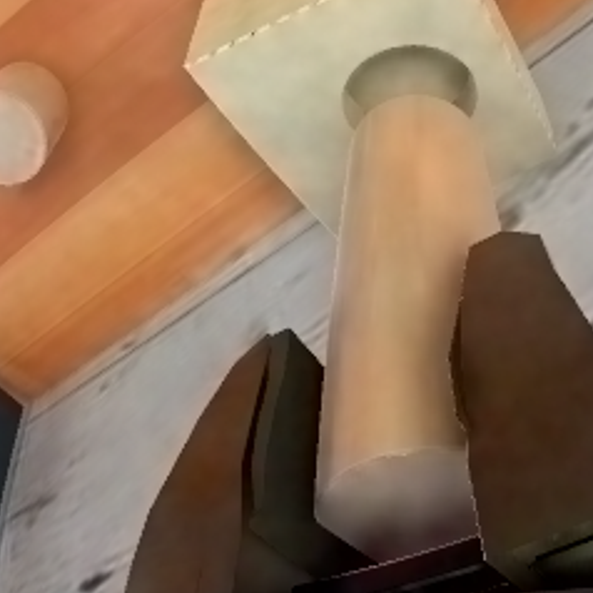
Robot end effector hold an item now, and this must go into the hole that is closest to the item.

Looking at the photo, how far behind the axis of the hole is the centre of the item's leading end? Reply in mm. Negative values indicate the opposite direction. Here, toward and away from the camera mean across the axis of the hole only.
+3.4

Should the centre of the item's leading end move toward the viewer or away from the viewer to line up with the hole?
Toward

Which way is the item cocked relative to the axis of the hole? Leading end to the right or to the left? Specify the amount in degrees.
Right, 2°

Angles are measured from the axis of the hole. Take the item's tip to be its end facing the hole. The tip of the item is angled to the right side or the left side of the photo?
It is angled to the right side.

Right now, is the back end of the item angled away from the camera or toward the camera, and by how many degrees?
Toward the camera, 16 degrees

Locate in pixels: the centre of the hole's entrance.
(410, 101)

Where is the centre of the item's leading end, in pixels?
(416, 155)

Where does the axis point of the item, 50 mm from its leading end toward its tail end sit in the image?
(424, 305)

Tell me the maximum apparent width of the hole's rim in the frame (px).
136 px

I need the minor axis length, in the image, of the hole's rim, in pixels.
104 px

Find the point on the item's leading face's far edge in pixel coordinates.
(422, 210)

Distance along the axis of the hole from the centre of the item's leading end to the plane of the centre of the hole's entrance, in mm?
14.4 mm

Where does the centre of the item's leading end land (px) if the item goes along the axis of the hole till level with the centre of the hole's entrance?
(410, 112)
